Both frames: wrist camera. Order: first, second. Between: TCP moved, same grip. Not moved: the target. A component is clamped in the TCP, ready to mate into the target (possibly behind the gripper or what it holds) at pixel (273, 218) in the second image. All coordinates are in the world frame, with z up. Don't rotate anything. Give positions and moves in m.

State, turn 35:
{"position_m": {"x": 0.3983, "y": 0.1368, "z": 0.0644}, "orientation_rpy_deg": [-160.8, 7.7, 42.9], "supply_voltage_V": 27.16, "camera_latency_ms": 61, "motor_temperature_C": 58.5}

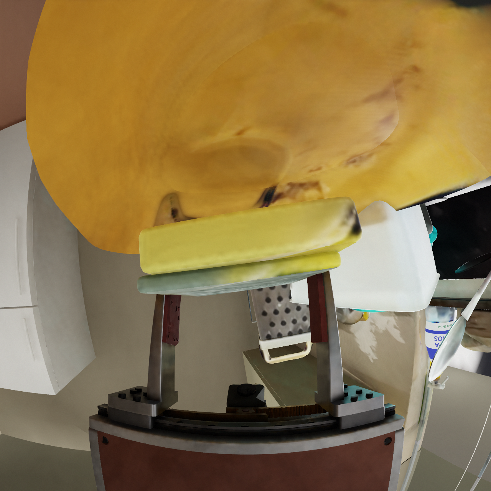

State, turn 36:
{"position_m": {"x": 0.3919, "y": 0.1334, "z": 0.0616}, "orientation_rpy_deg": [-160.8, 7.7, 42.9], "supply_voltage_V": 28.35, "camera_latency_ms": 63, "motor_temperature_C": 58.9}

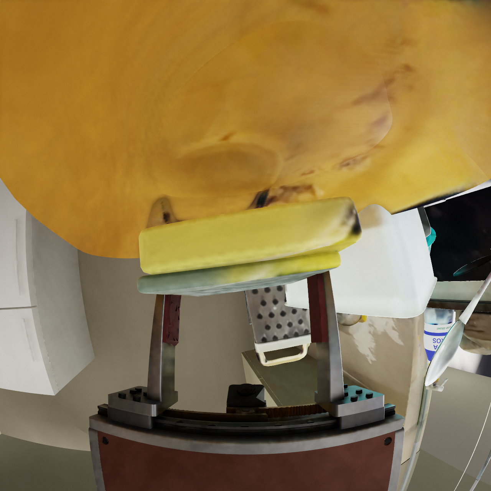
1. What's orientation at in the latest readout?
[-160.8, 7.7, 42.9]
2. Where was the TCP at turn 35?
{"x": 0.3983, "y": 0.1368, "z": 0.0644}
